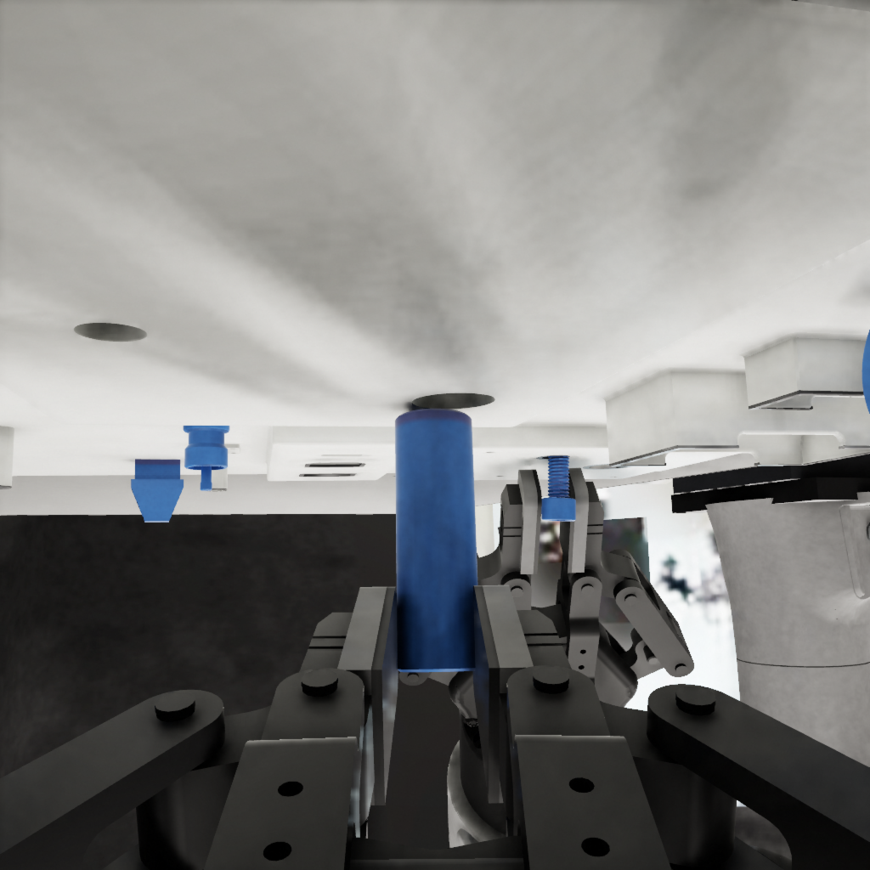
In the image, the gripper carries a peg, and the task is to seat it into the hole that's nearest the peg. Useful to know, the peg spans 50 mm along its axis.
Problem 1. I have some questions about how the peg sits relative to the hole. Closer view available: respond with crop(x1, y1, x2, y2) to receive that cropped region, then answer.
crop(180, 340, 630, 790)
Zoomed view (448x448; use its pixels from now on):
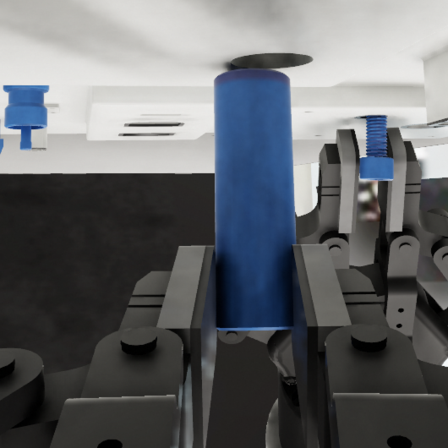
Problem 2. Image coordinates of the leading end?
[251, 78]
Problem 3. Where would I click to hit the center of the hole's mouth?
[272, 61]
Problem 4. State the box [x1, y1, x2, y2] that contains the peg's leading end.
[213, 67, 290, 88]
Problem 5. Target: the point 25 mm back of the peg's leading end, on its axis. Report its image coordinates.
[254, 198]
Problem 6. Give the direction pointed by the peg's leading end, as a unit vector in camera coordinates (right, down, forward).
[-0.02, -0.97, 0.26]
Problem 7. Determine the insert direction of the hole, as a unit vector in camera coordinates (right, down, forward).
[-0.03, -0.99, 0.15]
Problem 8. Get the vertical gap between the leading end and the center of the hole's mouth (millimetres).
3
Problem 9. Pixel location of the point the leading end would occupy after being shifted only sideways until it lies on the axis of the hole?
[272, 75]
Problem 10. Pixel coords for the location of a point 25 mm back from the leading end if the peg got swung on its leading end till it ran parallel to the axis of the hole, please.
[255, 199]
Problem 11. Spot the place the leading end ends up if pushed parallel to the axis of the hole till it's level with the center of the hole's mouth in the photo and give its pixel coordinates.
[251, 65]
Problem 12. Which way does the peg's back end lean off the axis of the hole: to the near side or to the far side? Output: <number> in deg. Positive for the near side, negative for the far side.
6
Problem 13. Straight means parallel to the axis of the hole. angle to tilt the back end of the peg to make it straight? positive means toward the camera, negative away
-6°
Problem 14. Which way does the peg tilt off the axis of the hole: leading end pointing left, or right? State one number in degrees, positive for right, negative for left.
1
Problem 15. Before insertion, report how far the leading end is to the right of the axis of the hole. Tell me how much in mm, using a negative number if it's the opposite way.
-4
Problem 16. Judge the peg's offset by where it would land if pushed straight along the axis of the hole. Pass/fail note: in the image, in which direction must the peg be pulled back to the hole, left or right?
Right
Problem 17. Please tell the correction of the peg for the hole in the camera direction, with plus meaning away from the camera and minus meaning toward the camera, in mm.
-3 mm
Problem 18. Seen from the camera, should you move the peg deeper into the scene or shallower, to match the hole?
Shallower
